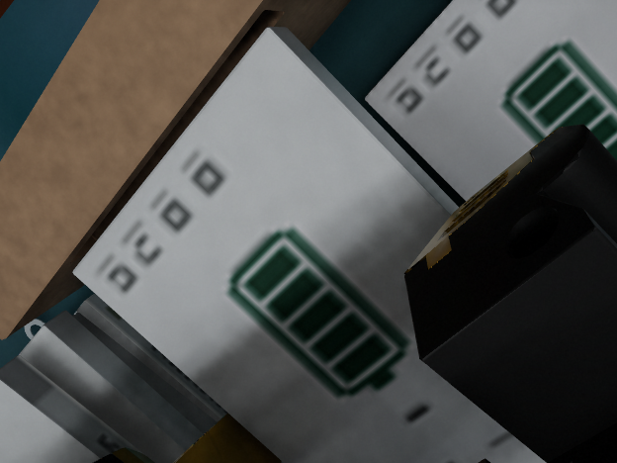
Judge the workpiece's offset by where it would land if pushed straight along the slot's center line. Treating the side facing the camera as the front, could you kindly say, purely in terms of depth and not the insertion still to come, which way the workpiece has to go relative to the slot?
Toward the back

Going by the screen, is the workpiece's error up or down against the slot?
The error is down on the screen.
